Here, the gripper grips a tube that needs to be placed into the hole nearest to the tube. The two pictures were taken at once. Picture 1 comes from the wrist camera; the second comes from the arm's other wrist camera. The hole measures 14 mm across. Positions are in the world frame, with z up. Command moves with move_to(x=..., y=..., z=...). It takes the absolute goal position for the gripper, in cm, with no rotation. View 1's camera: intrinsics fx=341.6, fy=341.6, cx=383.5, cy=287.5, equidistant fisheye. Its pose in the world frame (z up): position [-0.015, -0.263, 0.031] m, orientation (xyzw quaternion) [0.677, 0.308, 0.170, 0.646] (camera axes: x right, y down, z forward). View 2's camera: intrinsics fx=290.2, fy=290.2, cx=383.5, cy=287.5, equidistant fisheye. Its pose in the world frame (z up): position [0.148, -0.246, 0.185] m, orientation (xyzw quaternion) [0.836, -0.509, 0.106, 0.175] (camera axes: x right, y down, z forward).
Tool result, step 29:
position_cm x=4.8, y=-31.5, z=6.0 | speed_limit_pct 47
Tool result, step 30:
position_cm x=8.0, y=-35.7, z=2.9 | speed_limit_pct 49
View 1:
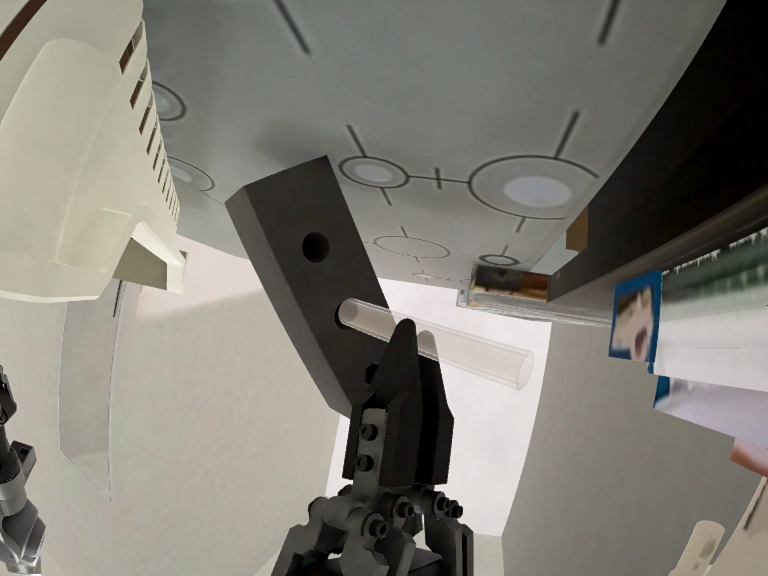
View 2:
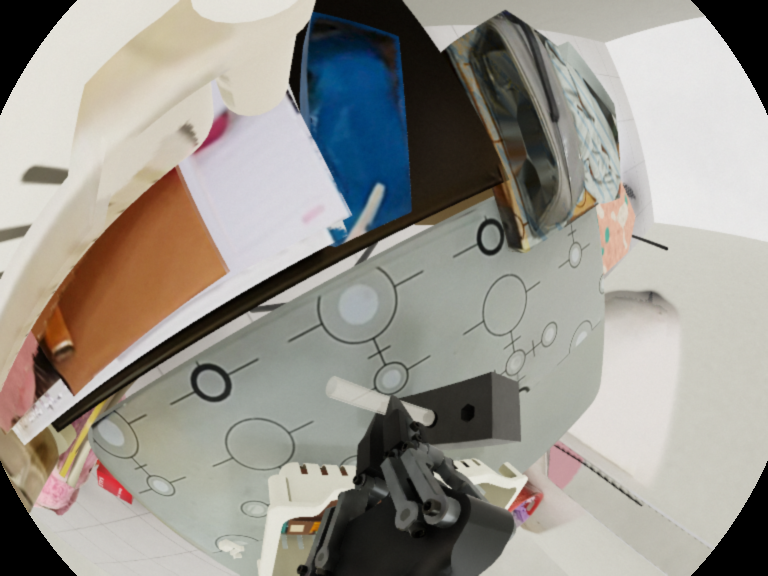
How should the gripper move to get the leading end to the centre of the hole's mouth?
move_to(x=8.0, y=-35.9, z=3.1)

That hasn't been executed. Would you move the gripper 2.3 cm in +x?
move_to(x=10.3, y=-35.7, z=2.9)
